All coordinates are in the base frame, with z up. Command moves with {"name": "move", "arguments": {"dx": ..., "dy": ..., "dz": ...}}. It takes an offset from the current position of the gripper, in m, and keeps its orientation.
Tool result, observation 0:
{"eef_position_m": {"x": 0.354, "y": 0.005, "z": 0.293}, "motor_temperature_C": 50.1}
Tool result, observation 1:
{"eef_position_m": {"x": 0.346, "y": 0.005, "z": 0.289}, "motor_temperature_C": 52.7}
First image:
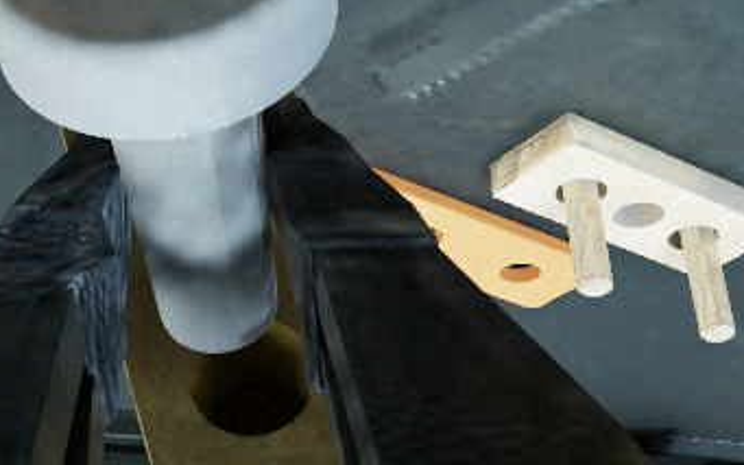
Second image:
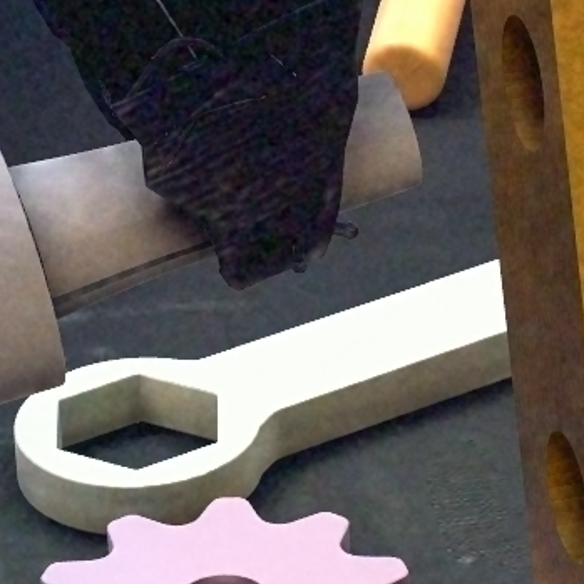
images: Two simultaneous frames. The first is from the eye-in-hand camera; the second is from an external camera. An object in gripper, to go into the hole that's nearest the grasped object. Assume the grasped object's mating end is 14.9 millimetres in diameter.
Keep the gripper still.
{"name": "move", "arguments": {"dx": 0.000, "dy": 0.000, "dz": 0.000}}
